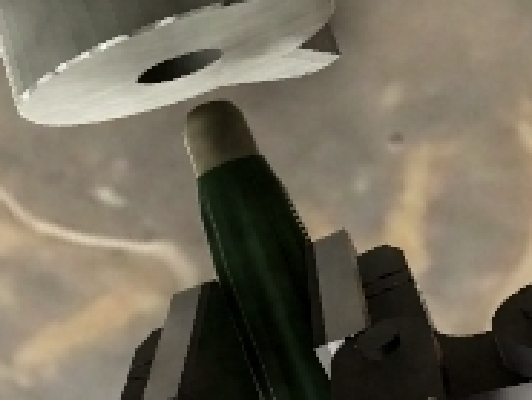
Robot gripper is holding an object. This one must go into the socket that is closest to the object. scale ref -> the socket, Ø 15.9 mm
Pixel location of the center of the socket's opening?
(180, 67)
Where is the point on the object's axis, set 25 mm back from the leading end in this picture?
(256, 238)
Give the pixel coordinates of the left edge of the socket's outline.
(136, 82)
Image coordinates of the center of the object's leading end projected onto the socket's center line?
(194, 107)
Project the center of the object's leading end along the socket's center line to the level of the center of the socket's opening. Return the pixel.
(192, 65)
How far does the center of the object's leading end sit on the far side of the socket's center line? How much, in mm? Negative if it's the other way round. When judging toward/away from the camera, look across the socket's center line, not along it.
2.0
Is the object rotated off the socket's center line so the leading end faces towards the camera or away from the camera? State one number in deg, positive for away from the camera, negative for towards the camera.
9
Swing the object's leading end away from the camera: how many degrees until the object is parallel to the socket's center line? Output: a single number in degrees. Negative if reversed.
-9
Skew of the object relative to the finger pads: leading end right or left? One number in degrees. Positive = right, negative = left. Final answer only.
-1
